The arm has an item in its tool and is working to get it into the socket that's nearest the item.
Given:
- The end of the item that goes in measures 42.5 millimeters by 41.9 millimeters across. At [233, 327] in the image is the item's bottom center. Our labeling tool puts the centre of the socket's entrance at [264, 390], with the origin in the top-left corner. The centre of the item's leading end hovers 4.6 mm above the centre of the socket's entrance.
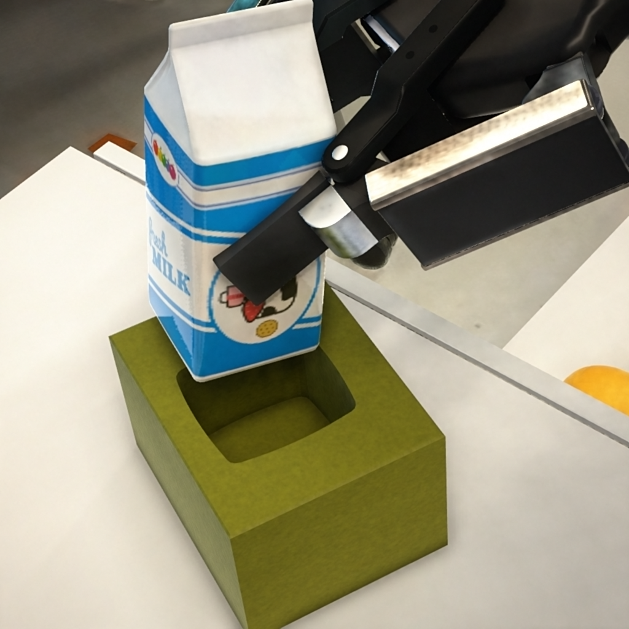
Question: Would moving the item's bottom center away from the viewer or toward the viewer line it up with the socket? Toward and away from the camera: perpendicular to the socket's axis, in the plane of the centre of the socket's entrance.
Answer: Toward
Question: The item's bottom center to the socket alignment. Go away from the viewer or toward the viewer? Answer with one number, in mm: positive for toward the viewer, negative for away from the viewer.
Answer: 22
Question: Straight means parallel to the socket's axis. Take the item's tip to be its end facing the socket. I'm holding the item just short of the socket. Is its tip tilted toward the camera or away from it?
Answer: Toward the camera.
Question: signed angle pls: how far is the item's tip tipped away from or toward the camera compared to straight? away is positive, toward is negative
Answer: -4°
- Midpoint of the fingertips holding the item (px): [199, 240]
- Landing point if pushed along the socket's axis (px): [234, 338]
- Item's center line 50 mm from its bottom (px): [237, 192]
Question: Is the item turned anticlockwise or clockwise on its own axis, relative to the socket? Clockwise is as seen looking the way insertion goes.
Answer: Clockwise
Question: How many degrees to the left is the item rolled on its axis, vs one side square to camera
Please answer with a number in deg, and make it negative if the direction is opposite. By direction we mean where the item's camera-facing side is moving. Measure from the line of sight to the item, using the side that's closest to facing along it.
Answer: -25
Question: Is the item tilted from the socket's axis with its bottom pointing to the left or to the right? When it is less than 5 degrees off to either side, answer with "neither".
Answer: Left
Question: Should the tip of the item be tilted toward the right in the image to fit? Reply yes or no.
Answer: yes
